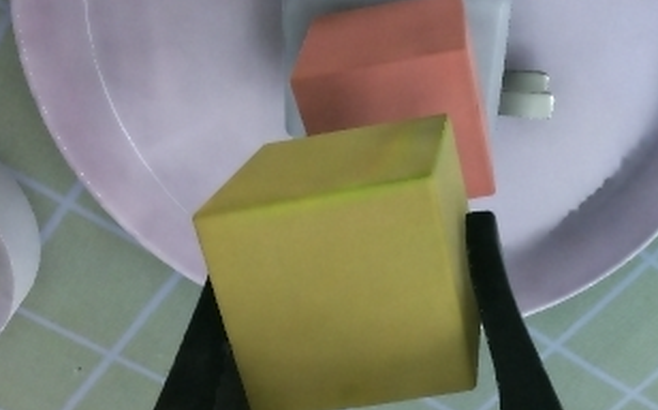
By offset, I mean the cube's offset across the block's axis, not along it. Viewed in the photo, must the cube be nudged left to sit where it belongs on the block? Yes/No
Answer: No
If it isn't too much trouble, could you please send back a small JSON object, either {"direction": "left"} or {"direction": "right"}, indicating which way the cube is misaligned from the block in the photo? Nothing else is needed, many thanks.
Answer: {"direction": "left"}
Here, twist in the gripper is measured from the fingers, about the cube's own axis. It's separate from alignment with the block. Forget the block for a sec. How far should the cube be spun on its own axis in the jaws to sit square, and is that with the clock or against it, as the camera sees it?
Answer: 3 degrees with the clock
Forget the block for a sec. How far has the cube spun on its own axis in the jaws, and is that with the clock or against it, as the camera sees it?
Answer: 3 degrees against the clock
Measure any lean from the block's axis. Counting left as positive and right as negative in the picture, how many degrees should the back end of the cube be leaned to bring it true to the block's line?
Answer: -6°
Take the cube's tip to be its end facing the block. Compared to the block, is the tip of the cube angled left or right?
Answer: Right.
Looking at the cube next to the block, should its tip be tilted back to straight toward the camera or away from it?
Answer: Its tip should be tilted back toward the camera.
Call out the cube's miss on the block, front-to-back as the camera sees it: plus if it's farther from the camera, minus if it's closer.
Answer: +4 mm
